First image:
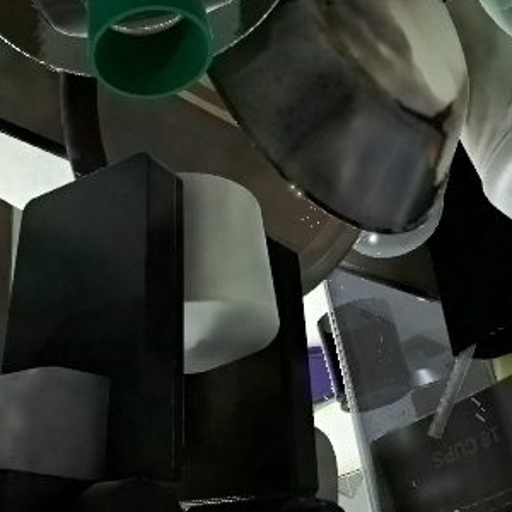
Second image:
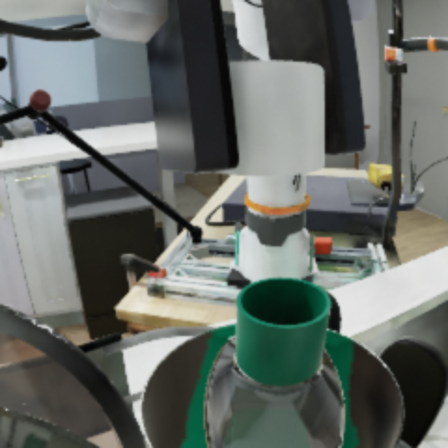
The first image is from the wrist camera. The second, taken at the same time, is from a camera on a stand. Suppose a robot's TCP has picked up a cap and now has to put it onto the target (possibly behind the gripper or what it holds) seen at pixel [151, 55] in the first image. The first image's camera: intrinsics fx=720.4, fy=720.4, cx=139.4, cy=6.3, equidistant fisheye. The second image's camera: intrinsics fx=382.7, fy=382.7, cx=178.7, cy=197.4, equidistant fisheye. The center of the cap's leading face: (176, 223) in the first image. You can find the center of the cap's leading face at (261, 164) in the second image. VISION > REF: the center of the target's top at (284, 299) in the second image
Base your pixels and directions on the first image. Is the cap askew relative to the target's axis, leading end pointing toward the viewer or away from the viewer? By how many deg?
0°

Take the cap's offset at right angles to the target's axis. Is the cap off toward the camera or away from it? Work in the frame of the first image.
away

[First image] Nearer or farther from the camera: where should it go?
nearer

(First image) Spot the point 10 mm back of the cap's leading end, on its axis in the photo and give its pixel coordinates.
(181, 286)

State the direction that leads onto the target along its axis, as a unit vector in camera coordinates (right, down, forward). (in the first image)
[-0.09, -0.63, 0.77]

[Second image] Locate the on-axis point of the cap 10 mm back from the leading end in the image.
(261, 110)

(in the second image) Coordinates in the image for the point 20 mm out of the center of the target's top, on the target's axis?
(288, 210)

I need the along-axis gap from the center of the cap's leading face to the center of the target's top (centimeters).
2.88

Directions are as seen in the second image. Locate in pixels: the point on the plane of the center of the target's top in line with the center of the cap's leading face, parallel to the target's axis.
(260, 298)

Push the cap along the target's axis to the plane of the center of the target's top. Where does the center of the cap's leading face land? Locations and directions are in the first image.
(154, 77)

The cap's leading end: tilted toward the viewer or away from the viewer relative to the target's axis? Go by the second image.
toward

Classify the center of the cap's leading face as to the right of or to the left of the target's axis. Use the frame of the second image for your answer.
left

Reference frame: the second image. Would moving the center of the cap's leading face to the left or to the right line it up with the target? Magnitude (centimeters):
0.51 cm right
